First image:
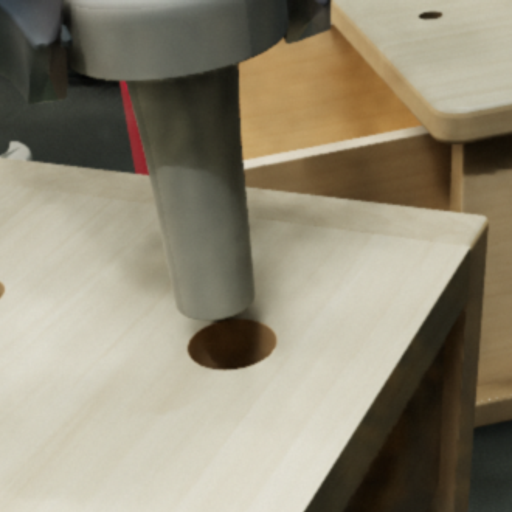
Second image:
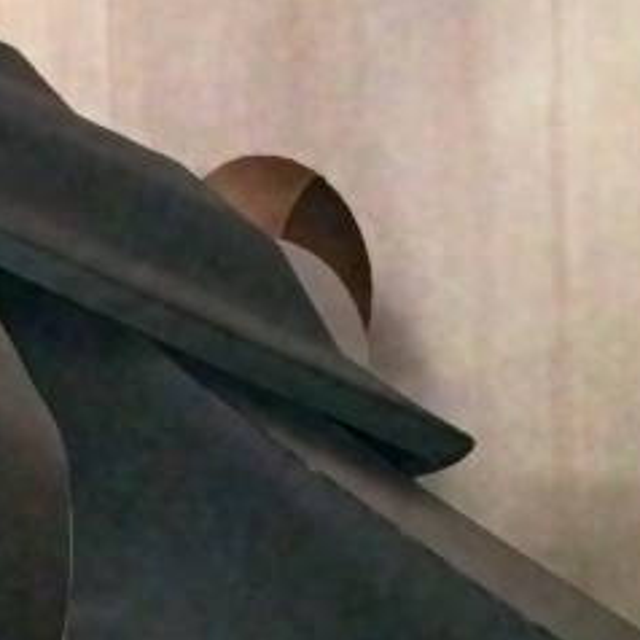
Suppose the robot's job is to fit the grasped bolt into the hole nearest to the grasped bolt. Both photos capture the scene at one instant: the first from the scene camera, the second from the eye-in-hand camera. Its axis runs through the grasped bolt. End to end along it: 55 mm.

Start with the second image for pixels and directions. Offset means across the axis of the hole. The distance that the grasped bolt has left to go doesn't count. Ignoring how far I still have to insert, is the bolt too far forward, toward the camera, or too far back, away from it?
It's too far forward.
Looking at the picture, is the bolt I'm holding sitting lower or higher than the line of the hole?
lower
